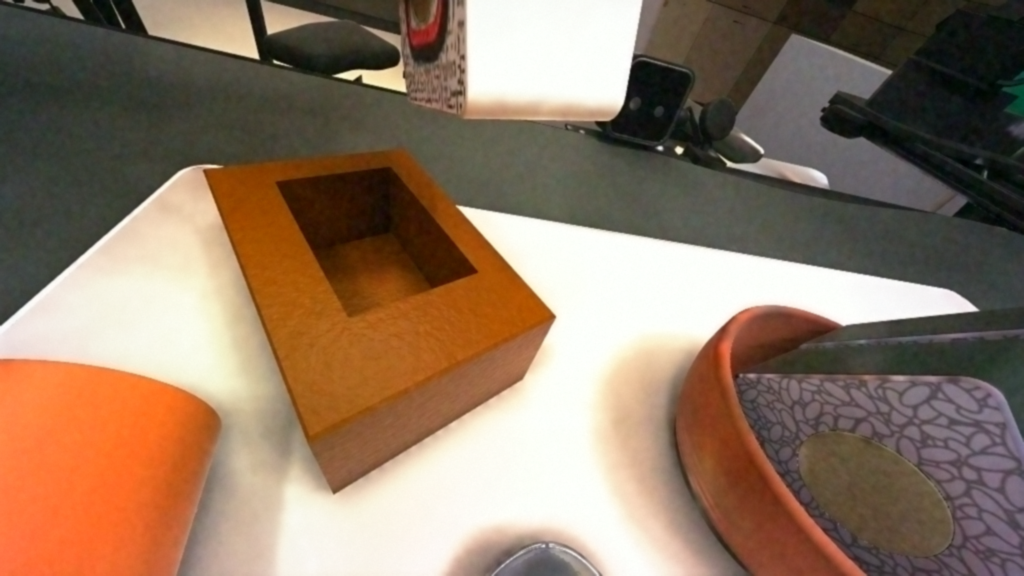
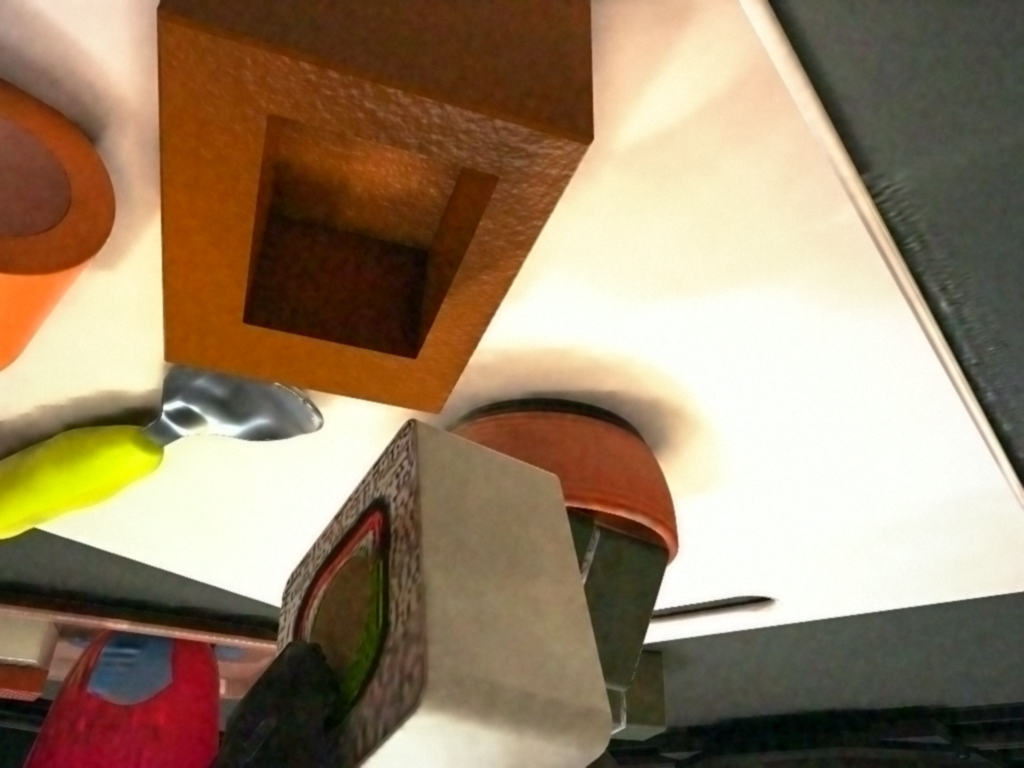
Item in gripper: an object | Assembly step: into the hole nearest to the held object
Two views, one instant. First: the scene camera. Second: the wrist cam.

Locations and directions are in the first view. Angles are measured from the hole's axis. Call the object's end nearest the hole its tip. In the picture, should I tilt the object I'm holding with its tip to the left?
Yes
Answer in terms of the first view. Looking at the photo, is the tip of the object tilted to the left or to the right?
To the right.
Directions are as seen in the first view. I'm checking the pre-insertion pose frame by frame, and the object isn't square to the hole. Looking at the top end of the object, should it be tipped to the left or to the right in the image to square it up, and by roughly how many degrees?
To the right, about 8°
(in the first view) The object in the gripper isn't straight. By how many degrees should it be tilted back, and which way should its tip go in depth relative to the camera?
19°, tip away from the camera
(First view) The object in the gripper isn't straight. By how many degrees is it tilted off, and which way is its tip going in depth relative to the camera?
19°, tip toward the camera
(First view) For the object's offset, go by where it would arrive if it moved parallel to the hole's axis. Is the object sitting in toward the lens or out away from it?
in
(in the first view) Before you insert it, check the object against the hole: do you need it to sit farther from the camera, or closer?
Farther
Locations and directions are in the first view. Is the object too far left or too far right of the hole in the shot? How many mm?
Right, 20.0 mm
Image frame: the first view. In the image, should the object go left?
Yes
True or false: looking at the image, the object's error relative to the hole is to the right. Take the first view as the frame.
True
